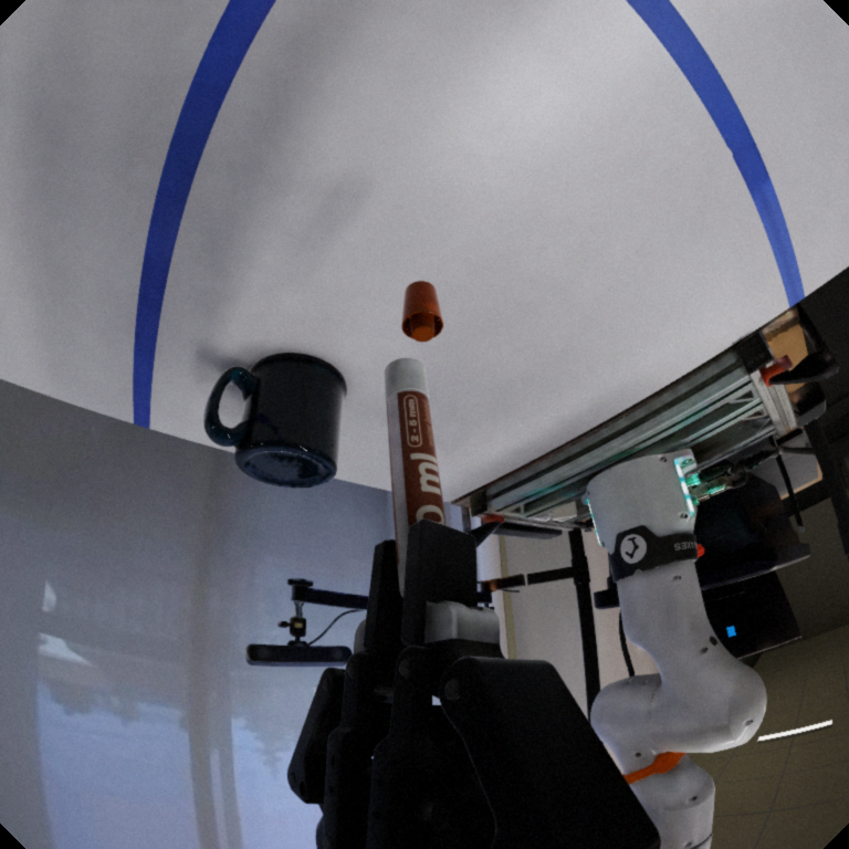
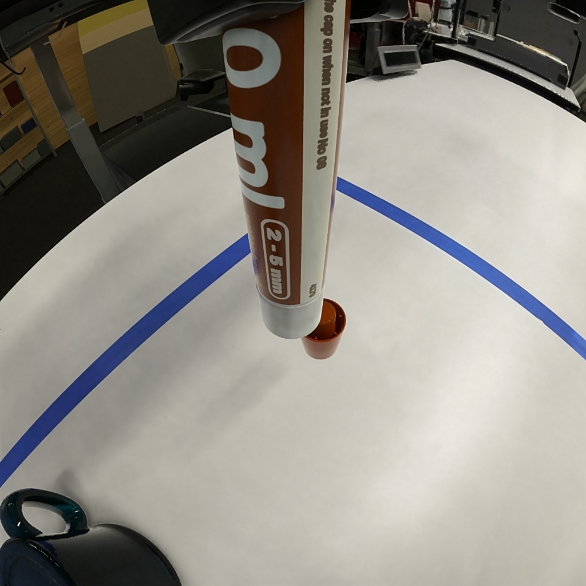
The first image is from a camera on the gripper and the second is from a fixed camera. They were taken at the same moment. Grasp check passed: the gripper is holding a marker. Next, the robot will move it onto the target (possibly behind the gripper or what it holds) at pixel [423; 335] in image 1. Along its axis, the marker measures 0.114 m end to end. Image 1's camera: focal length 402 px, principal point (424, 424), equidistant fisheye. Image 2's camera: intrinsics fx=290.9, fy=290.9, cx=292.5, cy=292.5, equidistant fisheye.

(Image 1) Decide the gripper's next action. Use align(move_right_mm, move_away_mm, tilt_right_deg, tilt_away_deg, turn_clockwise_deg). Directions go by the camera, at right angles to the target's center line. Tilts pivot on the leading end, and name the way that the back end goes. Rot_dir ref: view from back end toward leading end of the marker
align(8.3, -8.5, -3, 3, 0)
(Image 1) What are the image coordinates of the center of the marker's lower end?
(404, 371)
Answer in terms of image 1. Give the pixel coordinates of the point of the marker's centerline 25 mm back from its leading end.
(409, 420)
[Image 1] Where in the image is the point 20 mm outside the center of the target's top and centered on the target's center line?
(425, 371)
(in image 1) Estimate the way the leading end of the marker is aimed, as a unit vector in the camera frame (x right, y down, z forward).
[-0.10, -0.82, 0.56]
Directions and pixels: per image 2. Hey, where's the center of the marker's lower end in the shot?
(291, 313)
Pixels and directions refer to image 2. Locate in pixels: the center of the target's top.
(321, 311)
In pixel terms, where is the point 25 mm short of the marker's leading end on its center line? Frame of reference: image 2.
(290, 254)
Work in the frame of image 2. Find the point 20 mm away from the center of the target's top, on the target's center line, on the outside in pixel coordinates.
(322, 277)
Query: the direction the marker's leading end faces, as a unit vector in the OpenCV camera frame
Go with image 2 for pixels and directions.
[0.01, 0.59, 0.81]
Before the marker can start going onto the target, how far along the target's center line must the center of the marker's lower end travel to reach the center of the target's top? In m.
0.013 m
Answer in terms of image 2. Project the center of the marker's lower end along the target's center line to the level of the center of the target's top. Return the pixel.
(294, 332)
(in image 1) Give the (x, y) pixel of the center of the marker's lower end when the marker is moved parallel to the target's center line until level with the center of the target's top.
(404, 349)
